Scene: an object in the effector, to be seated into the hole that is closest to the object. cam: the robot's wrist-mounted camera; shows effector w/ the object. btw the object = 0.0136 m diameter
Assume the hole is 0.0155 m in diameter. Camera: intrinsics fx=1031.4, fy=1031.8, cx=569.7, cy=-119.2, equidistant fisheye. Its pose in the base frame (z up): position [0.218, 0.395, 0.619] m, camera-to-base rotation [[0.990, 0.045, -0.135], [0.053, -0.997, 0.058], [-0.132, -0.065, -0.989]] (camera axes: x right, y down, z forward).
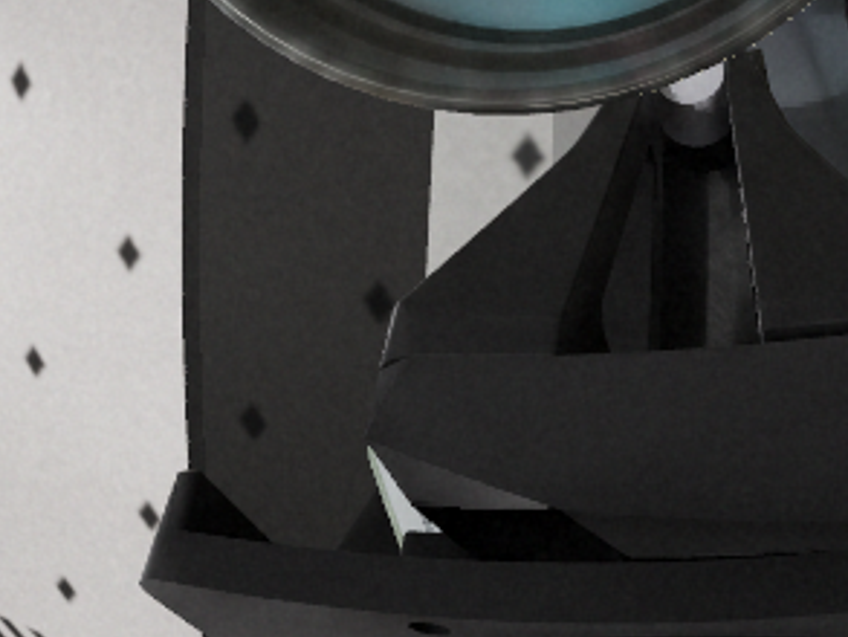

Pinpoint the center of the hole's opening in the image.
(703, 132)
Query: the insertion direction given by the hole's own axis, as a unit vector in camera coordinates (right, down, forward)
[0.19, 0.60, 0.77]
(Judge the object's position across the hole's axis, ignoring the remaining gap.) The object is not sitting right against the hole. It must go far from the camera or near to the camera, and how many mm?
Near to the camera, by 2.3 mm.
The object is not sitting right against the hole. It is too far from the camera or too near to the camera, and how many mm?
Too far from the camera, by 2.3 mm.
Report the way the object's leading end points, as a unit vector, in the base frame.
[0.13, -0.55, -0.83]
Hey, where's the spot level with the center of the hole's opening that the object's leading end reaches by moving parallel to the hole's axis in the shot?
(700, 120)
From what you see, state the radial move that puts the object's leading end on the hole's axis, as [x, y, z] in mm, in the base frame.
[0.7, -1.8, 1.3]
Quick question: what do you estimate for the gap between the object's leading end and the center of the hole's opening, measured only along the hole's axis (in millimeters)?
4.2 mm
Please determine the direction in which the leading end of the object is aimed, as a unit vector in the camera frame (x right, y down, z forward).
[0.21, 0.61, 0.77]
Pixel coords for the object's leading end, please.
(698, 110)
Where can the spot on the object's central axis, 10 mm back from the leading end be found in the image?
(692, 85)
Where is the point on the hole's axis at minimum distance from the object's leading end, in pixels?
(701, 122)
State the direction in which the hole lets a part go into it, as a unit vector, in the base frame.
[0.11, -0.55, -0.83]
